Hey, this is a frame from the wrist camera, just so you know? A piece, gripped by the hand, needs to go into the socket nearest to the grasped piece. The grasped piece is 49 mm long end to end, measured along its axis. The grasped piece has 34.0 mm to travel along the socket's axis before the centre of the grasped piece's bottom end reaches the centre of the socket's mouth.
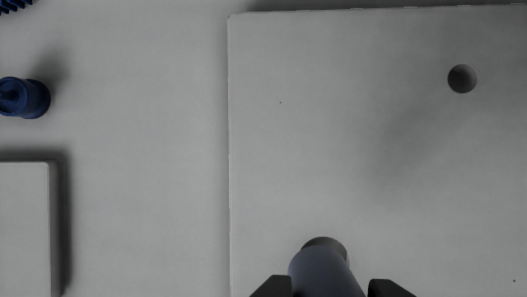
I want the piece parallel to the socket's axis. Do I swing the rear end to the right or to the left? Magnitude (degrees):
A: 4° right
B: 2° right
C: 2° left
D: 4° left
D
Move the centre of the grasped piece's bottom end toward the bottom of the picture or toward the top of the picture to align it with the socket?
Down
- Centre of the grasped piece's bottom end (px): [317, 275]
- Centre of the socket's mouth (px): [323, 262]
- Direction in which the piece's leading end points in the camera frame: [0.02, 0.00, 1.00]
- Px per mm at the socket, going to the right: 3.1
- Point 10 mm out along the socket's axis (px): [324, 270]
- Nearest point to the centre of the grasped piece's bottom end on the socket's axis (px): [327, 294]
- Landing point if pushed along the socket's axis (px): [316, 247]
